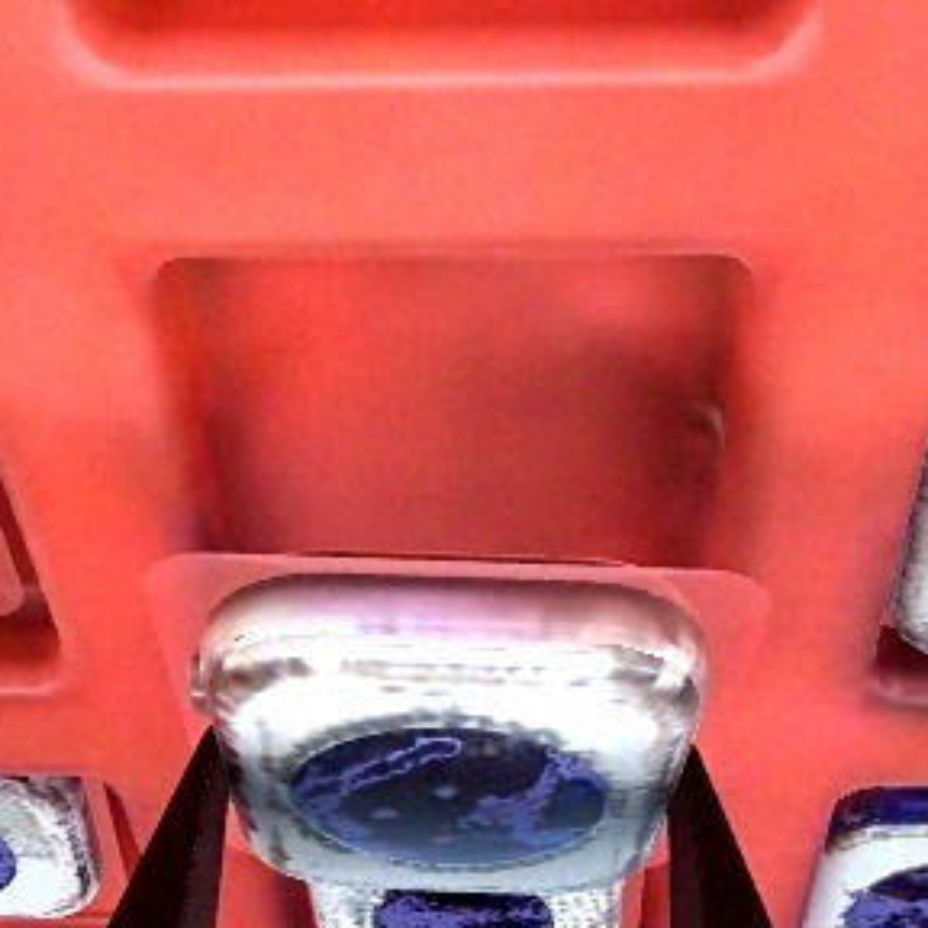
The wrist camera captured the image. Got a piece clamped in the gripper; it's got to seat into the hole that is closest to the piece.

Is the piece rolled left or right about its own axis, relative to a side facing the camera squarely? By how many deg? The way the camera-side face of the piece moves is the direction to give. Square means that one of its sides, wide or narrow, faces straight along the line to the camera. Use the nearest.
0°

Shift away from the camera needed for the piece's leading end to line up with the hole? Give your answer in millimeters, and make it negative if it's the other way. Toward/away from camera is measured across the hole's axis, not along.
5.9

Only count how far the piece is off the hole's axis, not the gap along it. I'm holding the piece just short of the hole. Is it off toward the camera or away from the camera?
It's off toward the camera.

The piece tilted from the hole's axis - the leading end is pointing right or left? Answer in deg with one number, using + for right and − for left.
-1

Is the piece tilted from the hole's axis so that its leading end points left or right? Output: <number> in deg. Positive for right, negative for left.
-1

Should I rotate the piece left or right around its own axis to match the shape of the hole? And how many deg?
left, 4°

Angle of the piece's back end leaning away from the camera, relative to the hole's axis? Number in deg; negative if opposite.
11

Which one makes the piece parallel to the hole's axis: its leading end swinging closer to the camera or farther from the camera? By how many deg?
farther, 11°

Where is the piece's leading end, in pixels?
[453, 697]

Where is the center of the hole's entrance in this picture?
[457, 506]

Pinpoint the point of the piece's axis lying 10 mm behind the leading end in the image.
[449, 803]

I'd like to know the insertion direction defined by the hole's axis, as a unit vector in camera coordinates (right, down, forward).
[0.04, -0.78, 0.63]

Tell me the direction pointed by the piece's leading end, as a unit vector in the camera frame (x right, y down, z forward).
[0.03, -0.88, 0.47]

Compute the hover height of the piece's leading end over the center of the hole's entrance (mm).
30.9 mm

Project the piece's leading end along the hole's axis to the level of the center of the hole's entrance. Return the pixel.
[465, 460]

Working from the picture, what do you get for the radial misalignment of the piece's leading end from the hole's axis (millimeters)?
5.9 mm
